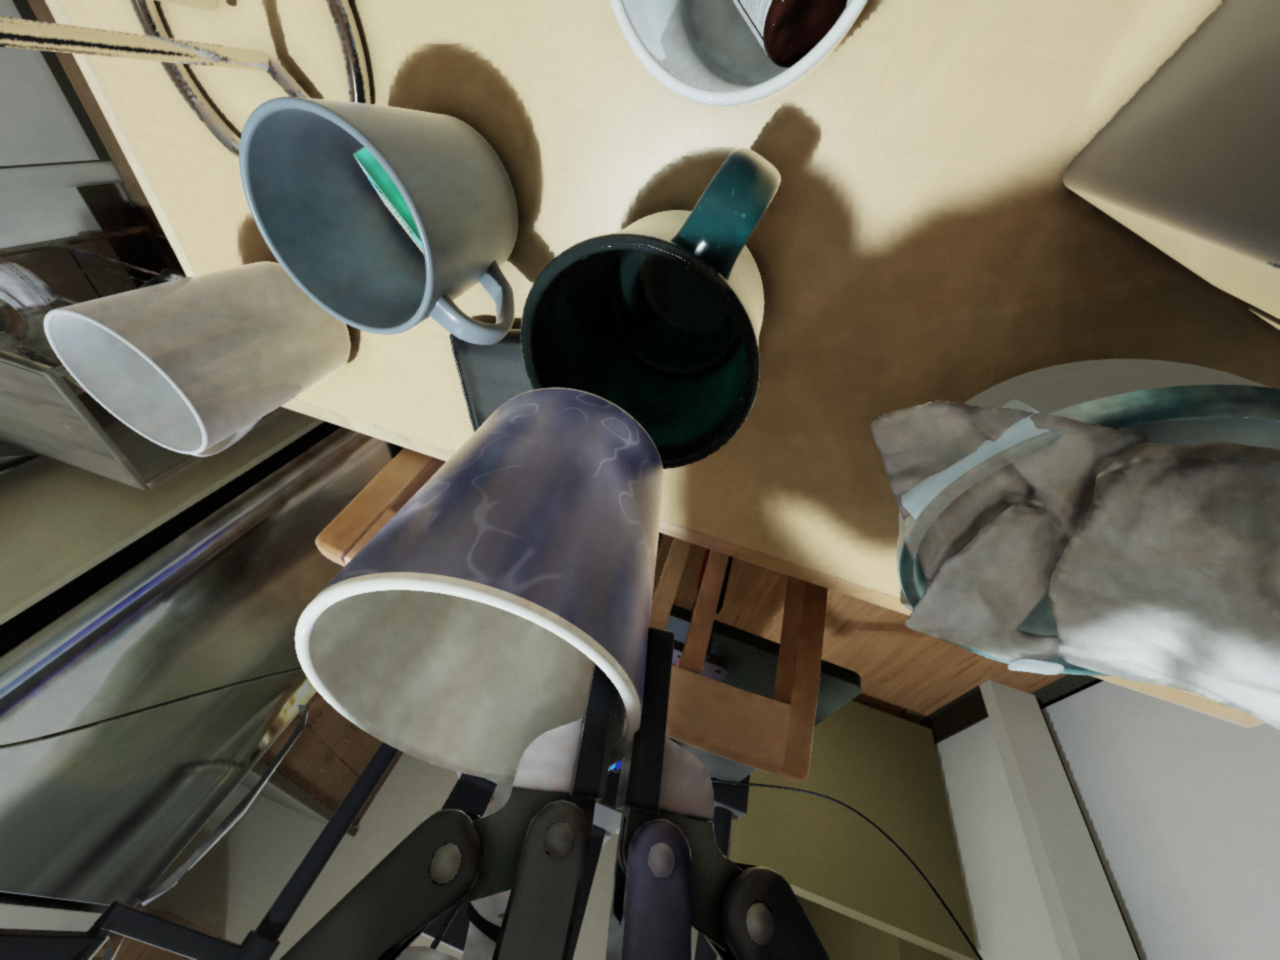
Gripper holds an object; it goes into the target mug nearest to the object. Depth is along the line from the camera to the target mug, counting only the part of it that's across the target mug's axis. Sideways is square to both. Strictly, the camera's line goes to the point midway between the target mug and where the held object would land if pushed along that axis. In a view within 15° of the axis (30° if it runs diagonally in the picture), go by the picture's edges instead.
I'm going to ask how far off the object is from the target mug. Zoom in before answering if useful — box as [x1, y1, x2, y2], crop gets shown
[240, 130, 900, 790]
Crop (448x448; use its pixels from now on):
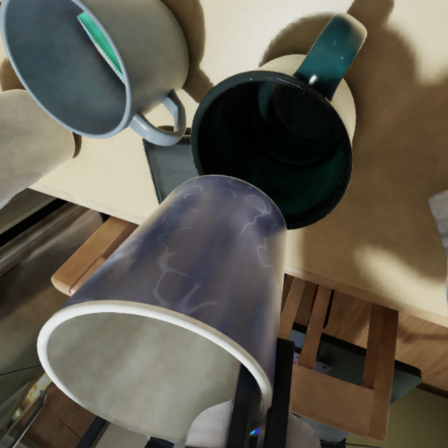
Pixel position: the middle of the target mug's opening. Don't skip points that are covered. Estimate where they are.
[266, 164]
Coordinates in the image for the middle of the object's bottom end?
[224, 234]
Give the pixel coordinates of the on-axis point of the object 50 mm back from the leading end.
[196, 295]
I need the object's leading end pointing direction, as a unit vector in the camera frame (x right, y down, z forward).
[0.12, -0.55, 0.82]
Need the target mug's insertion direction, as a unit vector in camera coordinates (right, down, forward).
[0.28, -0.62, 0.74]
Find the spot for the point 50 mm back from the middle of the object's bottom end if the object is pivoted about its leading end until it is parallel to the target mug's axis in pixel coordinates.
[181, 300]
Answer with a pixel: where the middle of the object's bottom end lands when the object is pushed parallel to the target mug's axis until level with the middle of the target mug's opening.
[248, 198]
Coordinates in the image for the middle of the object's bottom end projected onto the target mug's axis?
[243, 199]
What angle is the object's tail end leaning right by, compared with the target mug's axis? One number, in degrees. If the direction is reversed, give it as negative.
5
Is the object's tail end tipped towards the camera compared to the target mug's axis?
yes
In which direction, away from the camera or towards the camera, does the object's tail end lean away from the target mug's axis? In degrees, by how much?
towards, 10 deg
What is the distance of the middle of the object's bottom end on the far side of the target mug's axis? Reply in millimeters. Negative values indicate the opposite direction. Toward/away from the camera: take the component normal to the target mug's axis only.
30
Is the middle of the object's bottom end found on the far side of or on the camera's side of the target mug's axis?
far side
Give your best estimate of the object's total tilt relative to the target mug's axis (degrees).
11 deg
